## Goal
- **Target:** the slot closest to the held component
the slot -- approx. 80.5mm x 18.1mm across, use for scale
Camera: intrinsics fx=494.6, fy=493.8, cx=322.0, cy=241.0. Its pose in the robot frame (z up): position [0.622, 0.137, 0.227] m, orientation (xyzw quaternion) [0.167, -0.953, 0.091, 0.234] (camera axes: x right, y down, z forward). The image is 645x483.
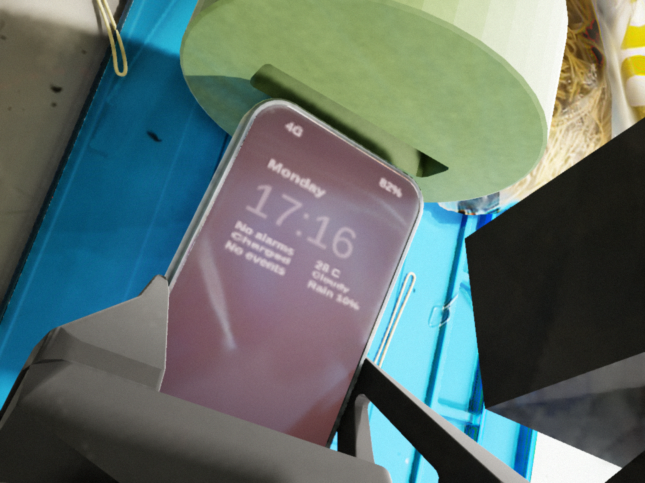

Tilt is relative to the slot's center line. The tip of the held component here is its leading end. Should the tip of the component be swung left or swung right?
It should be swung left.
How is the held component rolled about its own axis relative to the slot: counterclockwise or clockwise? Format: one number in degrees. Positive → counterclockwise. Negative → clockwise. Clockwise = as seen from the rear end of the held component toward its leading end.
2
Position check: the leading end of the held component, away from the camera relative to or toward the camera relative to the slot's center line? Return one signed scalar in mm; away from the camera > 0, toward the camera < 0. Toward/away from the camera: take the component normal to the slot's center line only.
2
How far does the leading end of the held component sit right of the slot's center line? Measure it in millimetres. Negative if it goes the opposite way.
0
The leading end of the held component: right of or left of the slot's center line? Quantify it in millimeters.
0 mm
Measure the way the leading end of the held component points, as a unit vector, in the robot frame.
[-0.08, -0.99, 0.11]
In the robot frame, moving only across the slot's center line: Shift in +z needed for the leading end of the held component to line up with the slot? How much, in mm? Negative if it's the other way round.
2
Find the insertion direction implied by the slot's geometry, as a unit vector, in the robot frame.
[0.00, -1.00, 0.00]
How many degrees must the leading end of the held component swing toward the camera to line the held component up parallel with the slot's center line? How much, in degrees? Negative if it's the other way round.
-4
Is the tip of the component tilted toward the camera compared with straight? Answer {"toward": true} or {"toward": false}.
{"toward": true}
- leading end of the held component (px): [348, 142]
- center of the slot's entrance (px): [353, 128]
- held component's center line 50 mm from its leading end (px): [293, 266]
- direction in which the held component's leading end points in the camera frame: [0.39, -0.90, 0.18]
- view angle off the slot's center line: 62 degrees
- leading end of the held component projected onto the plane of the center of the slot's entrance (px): [352, 130]
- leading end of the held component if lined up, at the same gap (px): [350, 140]
